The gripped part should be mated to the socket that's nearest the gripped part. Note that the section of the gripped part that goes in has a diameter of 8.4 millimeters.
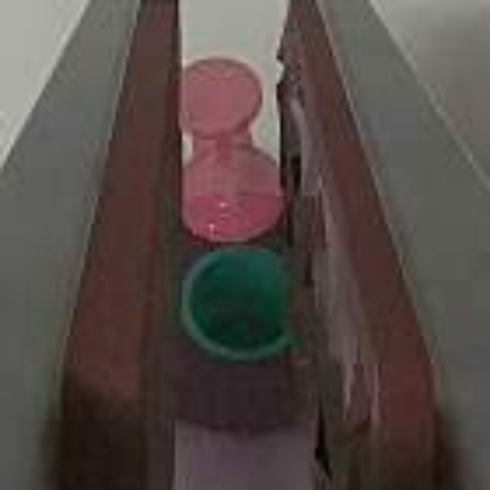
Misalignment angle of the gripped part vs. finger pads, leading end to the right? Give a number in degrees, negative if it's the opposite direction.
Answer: 6
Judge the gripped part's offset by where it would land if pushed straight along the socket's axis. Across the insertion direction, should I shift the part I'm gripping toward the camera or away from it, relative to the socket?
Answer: I should shift it toward the camera.
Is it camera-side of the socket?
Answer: No.
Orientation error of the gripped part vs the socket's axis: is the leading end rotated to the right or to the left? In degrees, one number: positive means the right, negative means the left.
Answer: 5
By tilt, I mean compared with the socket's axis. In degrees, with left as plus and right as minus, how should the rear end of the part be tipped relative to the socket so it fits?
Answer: -5°
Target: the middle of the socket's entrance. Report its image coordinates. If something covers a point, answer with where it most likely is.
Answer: (242, 299)
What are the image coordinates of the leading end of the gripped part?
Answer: (243, 267)
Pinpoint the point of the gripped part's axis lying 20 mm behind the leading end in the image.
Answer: (219, 122)
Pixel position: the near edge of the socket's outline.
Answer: (243, 349)
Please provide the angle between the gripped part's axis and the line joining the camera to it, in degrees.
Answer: 32°
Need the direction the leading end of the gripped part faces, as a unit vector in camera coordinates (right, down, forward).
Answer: [0.13, 0.72, 0.69]
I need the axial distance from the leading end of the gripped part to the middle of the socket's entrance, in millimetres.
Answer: 1 mm
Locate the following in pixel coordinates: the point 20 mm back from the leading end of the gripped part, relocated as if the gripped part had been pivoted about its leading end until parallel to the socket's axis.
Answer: (240, 117)
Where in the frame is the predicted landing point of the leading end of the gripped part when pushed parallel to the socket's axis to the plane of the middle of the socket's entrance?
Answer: (243, 274)
